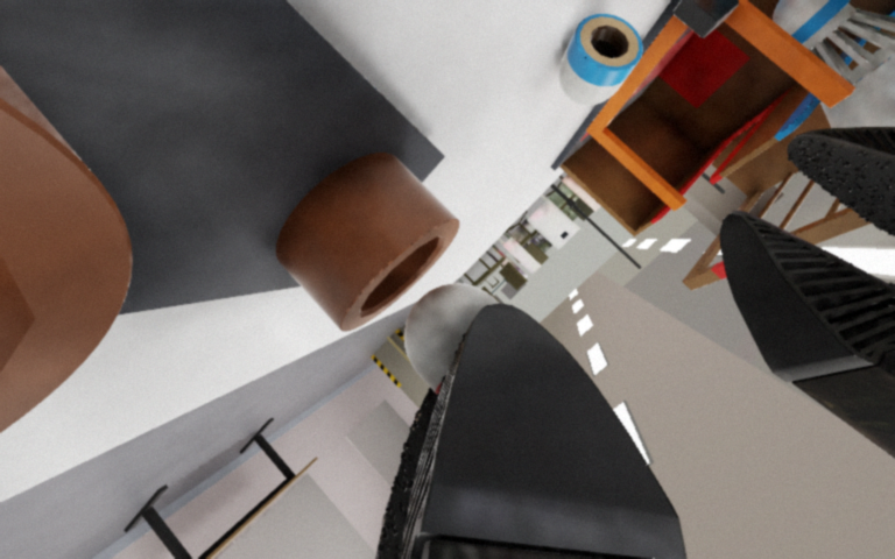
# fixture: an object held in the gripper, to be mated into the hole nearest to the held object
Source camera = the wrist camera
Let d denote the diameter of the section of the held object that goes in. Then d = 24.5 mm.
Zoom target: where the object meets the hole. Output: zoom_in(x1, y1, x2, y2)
zoom_in(300, 190, 480, 370)
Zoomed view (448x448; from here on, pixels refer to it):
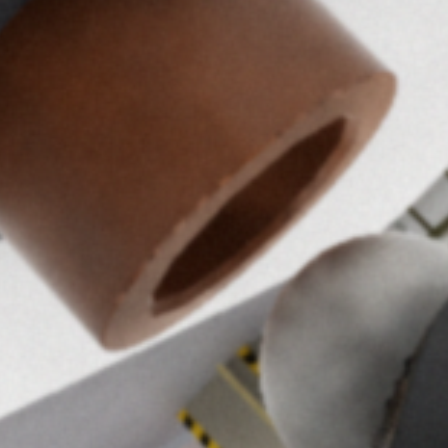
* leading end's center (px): (302, 273)
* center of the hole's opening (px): (259, 217)
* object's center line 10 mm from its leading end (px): (367, 339)
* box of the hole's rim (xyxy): [151, 119, 356, 311]
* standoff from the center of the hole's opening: 7.7 mm
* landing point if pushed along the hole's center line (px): (253, 222)
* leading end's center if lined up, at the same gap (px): (307, 268)
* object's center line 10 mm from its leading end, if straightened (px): (367, 342)
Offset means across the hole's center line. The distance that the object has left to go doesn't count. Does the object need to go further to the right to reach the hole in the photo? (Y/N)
Y
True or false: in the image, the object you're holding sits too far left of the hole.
True
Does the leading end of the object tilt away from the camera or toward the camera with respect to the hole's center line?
away
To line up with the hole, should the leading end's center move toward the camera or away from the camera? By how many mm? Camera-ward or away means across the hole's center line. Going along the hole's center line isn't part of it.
0.1 mm away
